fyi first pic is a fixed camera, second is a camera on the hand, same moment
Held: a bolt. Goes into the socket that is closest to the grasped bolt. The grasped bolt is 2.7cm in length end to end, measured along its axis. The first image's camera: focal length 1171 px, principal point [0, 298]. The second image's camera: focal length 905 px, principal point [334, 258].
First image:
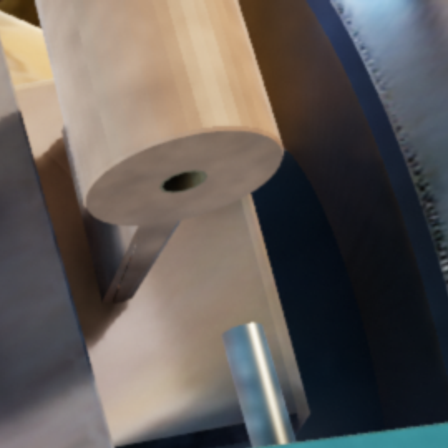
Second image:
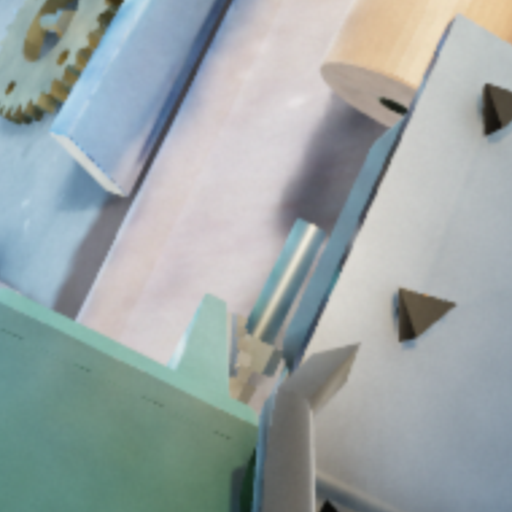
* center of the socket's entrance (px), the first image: [183, 181]
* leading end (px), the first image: [241, 330]
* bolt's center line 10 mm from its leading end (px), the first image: [260, 397]
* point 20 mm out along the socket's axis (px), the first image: [215, 299]
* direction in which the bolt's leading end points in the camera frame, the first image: [-0.19, -0.92, 0.34]
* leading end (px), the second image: [312, 226]
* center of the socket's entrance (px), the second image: [394, 106]
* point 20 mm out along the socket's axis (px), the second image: [347, 202]
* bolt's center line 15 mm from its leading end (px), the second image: [274, 302]
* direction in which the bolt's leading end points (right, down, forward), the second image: [0.44, -0.90, 0.09]
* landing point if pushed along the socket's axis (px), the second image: [379, 90]
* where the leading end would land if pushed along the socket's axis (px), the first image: [194, 161]

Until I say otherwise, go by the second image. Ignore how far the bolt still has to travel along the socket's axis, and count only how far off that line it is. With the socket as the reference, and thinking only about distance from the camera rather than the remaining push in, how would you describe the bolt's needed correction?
Further from the camera

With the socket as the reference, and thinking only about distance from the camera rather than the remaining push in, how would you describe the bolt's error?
Closer to the camera than the target
